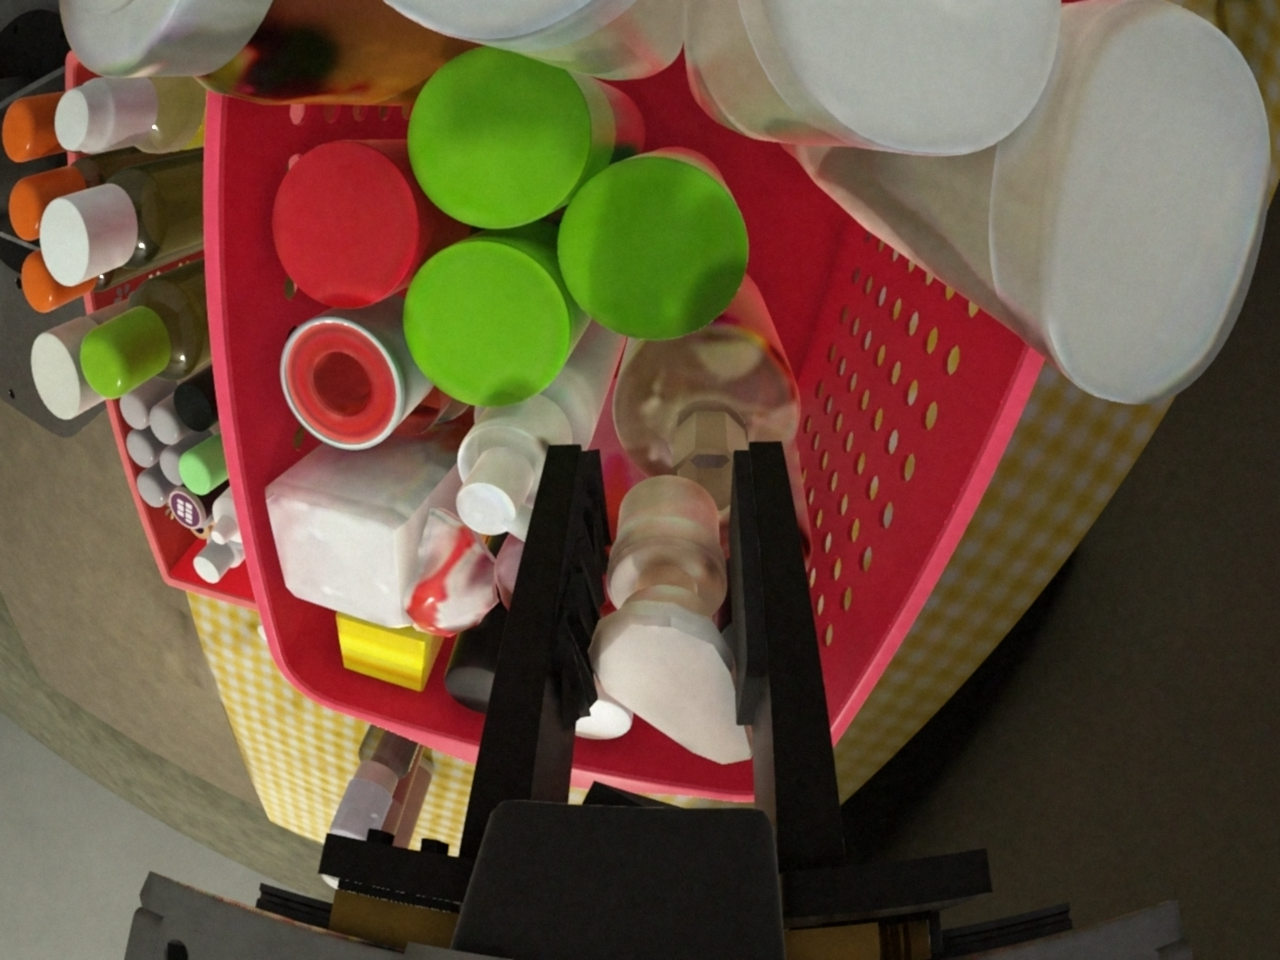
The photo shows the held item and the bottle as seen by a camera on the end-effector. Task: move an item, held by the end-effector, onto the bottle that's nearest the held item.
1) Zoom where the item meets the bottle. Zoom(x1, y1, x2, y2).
zoom(600, 370, 930, 700)
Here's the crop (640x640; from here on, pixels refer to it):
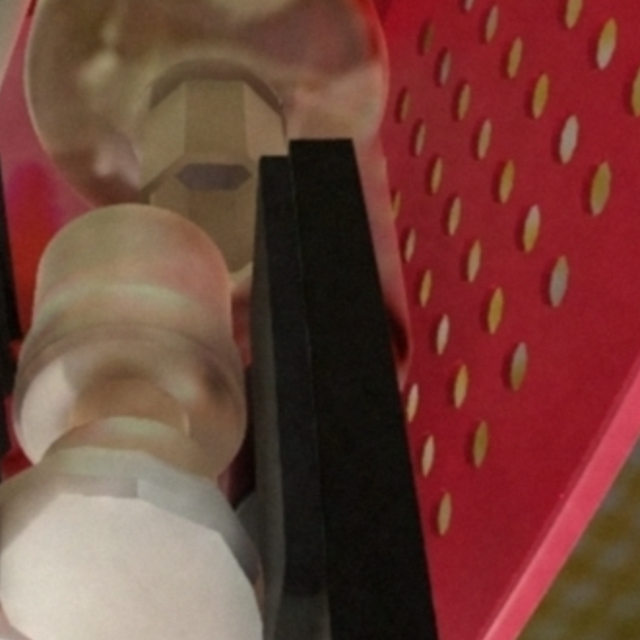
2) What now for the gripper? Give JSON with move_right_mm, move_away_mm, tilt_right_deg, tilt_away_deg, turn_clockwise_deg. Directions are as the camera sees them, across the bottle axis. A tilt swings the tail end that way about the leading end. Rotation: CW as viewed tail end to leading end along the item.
{"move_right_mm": 9.5, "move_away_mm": -5.5, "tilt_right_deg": -1, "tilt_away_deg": 0, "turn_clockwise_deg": 0}
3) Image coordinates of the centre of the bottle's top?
[213, 220]
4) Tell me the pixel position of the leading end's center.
[133, 287]
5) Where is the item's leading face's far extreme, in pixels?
[130, 363]
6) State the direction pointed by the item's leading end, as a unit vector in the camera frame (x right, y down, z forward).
[0.08, -0.51, 0.86]
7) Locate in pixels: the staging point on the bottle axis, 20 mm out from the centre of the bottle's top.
[213, 313]
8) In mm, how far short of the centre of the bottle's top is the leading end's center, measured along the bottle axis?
8 mm
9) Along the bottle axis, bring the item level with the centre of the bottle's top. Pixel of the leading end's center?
[136, 253]
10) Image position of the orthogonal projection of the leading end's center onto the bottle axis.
[213, 253]
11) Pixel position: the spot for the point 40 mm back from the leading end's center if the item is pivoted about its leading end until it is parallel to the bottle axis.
[109, 518]
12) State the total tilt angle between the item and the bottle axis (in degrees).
1 deg
